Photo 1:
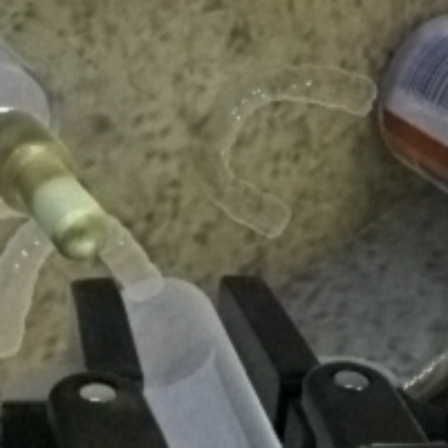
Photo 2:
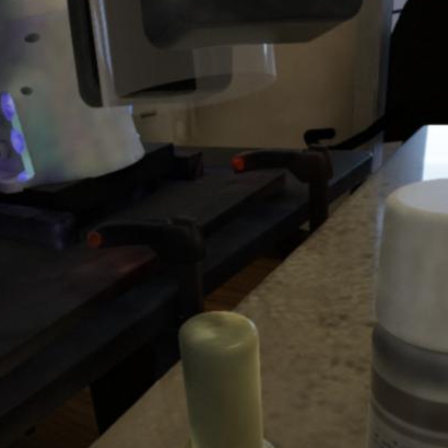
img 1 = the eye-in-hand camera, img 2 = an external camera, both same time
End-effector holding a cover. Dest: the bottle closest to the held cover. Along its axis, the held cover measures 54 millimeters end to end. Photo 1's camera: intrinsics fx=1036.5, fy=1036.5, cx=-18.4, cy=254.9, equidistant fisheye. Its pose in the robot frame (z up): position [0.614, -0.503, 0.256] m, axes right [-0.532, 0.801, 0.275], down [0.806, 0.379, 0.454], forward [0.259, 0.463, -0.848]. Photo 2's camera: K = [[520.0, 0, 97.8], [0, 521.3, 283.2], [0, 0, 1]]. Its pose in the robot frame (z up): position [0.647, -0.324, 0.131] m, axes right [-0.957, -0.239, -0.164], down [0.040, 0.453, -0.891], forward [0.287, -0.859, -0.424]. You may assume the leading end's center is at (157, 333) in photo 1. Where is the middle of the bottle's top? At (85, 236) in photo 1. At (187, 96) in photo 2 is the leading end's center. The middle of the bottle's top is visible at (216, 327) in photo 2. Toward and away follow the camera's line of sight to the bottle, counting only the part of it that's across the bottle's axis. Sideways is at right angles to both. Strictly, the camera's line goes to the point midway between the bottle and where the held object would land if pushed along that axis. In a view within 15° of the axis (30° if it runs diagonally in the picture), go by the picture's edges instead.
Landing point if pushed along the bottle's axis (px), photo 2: (207, 331)
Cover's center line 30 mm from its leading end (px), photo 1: (192, 423)
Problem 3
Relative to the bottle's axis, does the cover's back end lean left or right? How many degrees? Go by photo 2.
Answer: Left, 1.1°
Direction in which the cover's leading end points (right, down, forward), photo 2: [0.13, 0.98, 0.16]
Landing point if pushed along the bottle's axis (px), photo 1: (85, 243)
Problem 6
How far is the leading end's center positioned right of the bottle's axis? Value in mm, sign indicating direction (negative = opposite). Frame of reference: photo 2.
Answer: -1.4
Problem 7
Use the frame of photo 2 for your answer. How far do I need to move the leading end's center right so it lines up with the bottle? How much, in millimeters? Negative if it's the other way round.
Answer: 1.4
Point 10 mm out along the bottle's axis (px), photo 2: (212, 269)
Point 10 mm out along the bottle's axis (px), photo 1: (104, 259)
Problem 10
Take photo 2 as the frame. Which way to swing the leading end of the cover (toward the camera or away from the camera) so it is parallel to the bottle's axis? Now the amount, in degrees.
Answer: Away, 16.2°
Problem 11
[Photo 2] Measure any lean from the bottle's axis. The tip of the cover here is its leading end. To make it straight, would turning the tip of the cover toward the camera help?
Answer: No
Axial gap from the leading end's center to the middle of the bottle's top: 34.4 mm
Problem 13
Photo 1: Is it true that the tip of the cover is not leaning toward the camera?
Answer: Yes
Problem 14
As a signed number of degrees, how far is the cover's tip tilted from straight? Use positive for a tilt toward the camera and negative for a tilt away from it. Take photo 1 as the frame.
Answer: -14.3°
